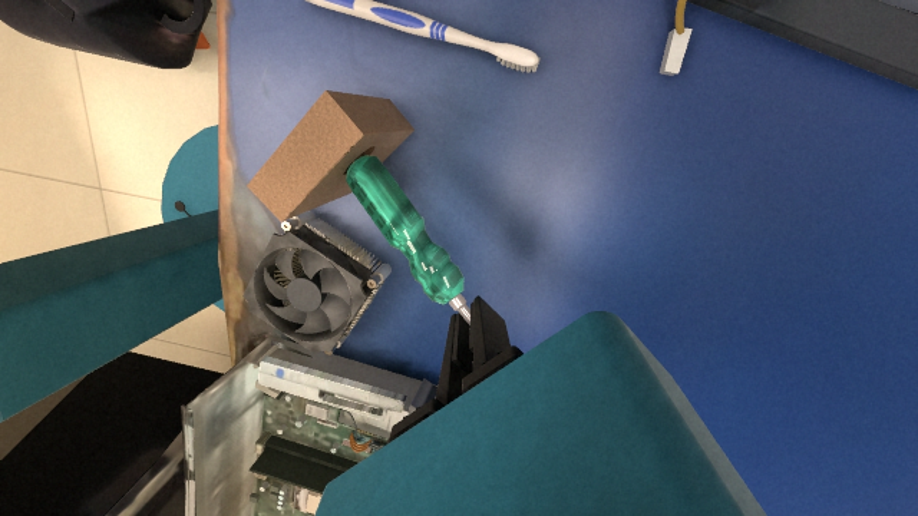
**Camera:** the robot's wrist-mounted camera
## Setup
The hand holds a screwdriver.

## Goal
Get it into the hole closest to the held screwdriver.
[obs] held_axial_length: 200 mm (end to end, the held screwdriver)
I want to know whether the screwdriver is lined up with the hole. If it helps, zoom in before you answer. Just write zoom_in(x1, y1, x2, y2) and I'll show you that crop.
zoom_in(310, 140, 500, 330)
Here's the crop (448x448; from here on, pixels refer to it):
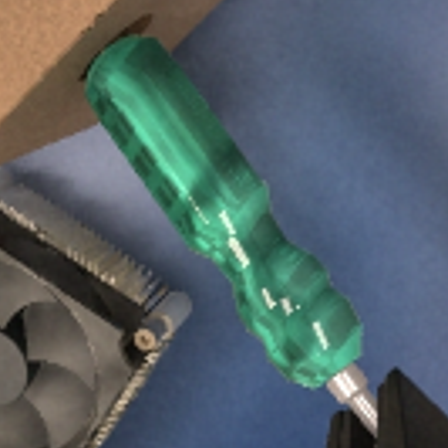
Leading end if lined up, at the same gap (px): (121, 53)

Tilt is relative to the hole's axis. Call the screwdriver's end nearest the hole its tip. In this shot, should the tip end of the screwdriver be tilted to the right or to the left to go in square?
It should be tilted to the left.

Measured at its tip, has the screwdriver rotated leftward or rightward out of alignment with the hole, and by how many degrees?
Rightward, 4°
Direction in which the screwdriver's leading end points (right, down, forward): [-0.60, -0.79, 0.08]
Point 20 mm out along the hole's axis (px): (169, 108)

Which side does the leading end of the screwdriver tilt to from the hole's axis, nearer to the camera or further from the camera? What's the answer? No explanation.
Further

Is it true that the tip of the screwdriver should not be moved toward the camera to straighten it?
No
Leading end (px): (113, 58)
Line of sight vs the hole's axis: 78°
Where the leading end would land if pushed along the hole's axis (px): (108, 52)
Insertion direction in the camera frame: [-0.64, -0.75, -0.16]
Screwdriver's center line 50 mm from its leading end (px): (229, 214)

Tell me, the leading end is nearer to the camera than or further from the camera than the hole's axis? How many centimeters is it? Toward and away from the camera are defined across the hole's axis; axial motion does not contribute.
Unclear from this view: somewhere between 0.50 cm nearer and 1.20 cm further. A closer look or another angle would help.
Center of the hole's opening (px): (116, 47)
